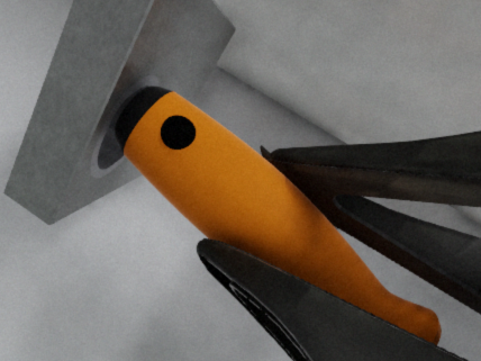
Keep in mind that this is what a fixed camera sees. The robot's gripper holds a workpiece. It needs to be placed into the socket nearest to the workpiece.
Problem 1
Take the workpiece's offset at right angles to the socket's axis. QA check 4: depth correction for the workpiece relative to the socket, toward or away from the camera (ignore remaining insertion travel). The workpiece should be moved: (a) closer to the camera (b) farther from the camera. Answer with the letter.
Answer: b
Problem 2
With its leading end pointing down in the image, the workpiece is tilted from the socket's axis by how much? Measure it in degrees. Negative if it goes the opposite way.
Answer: -7
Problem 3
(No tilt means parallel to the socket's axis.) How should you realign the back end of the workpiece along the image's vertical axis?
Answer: Tilt it up
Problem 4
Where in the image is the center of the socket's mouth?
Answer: (125, 129)
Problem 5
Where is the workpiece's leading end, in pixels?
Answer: (133, 111)
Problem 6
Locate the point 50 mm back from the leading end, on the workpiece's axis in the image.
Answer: (269, 228)
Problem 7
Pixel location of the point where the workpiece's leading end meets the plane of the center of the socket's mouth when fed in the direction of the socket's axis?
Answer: (129, 108)
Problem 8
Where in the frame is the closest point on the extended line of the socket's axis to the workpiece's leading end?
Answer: (130, 132)
